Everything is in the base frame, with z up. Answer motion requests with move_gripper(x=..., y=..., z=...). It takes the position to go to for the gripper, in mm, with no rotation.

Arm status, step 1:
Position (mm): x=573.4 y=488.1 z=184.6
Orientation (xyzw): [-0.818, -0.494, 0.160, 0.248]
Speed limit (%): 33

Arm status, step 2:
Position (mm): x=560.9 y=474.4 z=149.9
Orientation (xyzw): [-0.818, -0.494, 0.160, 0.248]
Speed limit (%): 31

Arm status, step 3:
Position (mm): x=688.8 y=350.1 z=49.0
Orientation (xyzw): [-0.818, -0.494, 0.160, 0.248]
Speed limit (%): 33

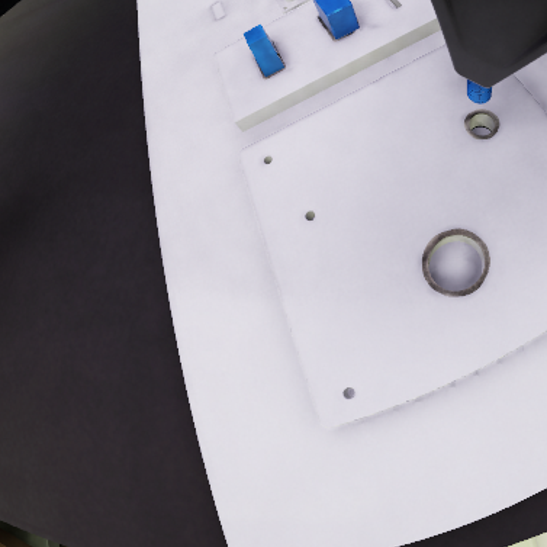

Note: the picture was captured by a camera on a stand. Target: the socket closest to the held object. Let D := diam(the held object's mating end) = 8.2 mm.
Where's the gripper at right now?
x=688.8 y=350.1 z=49.0

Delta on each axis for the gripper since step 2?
x=127.9 y=-124.3 z=-100.9

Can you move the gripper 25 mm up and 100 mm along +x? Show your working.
Now at x=688.8 y=350.1 z=49.0
Move by x=100.0 y=0.0 z=25.0
x: 688.8 + 100.0 = 788.8
y: 350.1 + 0.0 = 350.1
z: 49.0 + 25.0 = 74.0
So: move_gripper(x=788.8, y=350.1, z=74.0)
